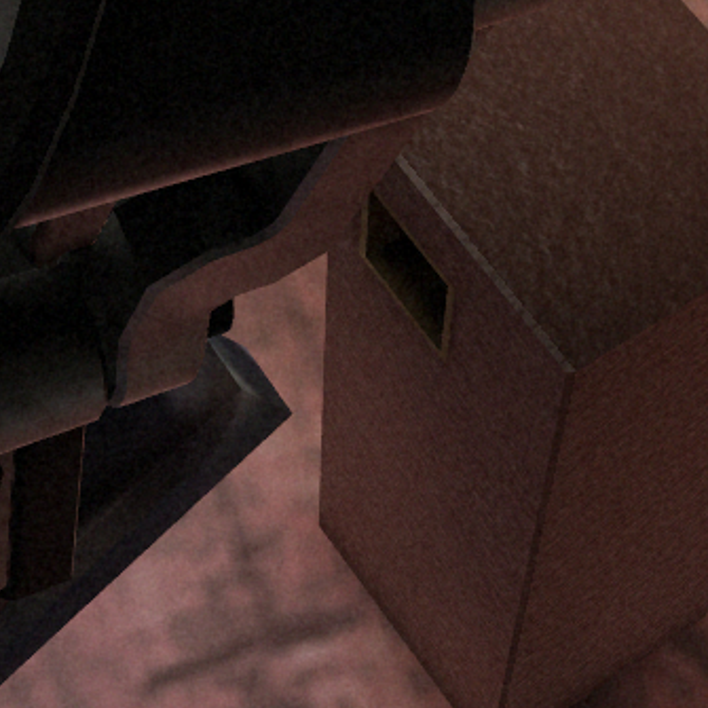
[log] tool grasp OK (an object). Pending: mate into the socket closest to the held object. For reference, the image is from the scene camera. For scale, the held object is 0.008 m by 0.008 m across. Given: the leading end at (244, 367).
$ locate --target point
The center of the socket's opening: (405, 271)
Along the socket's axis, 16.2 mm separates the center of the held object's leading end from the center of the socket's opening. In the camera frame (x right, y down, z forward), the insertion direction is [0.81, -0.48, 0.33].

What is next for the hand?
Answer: Swing the object's tail end 13° up in the image and 29° closer to the camera, pivoting on its leading end. Twist it 9° clockwise, as seen from its tail end. Then slide it straight in.

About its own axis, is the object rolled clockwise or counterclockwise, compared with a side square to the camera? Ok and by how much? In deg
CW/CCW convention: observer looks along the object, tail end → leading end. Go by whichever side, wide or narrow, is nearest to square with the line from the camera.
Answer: counterclockwise, 33°

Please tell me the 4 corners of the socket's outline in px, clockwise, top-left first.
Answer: (369, 187), (447, 286), (440, 352), (365, 256)

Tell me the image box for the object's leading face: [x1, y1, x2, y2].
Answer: [194, 319, 292, 413]

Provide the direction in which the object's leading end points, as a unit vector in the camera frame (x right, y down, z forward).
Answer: [0.72, -0.67, -0.16]

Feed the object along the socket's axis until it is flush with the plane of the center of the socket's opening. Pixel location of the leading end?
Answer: (407, 272)
